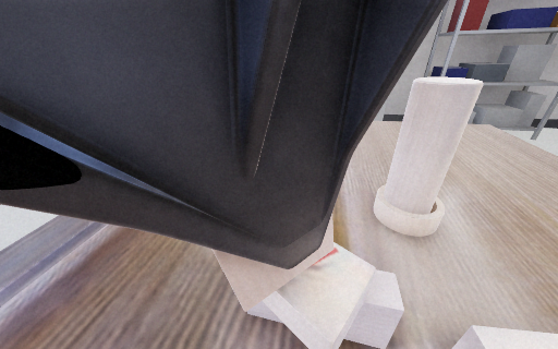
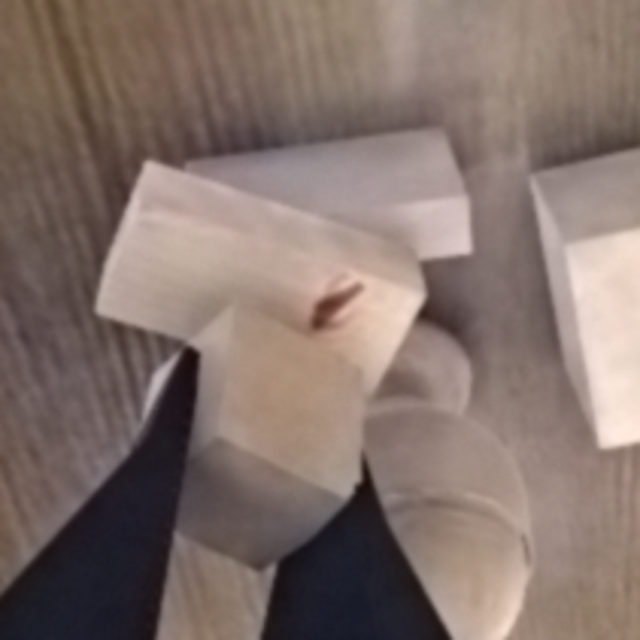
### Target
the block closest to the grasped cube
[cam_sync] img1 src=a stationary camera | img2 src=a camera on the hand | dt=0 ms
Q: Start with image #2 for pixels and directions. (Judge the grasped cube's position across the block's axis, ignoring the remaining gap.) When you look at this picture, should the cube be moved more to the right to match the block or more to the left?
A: right
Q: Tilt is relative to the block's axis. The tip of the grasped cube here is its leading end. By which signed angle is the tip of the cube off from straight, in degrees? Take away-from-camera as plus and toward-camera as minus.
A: -6°
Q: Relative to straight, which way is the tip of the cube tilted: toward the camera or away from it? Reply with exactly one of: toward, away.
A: toward
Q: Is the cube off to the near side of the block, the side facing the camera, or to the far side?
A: far
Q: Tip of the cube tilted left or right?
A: Right
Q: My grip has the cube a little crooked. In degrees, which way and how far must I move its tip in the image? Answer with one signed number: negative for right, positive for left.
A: 7°
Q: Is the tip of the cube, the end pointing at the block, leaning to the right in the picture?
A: Yes
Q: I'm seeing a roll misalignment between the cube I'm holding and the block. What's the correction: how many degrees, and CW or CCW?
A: 12° CCW
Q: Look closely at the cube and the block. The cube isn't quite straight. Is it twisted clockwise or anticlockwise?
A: clockwise
